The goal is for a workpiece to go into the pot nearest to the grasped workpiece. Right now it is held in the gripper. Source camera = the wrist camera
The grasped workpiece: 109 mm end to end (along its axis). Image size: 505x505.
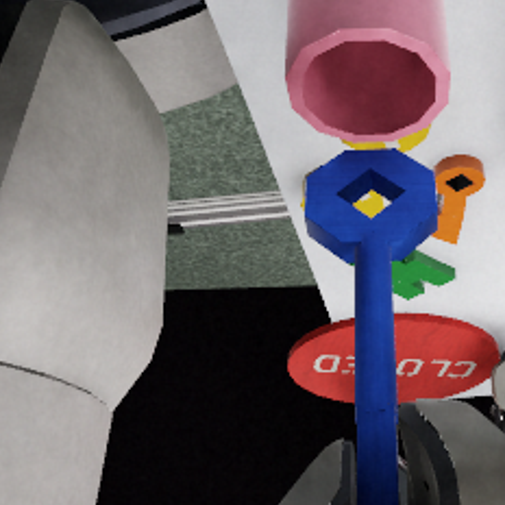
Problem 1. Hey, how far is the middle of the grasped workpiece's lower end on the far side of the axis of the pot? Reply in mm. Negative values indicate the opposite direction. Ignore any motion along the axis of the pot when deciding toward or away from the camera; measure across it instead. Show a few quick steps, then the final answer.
Leading end at (370, 159), pot at (369, 91)
Gap along the axis ≈ 20.9 mm
Pushed straight in, it lands at (369, 101)
Its miss has a component of 9.8 px further from the camera
Scale that way ≈ 2.43 px/mm
Offset = 9.8 / 2.43 = 4.0 mm
Final answer: +4.0
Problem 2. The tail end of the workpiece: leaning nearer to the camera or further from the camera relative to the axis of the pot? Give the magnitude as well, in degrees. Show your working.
Leading end at (370, 159)
50 mm back along its center line: (374, 303)
If it were straight, that would be at (374, 323)
The difference has a component of 16.9 px nearer to the camera
At about 1.77 px/mm, that's 16.9 / 1.77 = 9.5 mm
Its tail end leans asin(9.5 / 50) = 11° that way, so its leading end points further from the camera
Final answer: nearer, 11°
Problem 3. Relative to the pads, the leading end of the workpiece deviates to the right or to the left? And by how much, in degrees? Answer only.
0°
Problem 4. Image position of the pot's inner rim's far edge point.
(370, 136)
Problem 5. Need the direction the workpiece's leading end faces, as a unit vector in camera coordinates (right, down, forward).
[-0.06, -0.80, 0.60]
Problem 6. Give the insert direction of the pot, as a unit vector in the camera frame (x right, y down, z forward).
[-0.05, -0.90, 0.43]
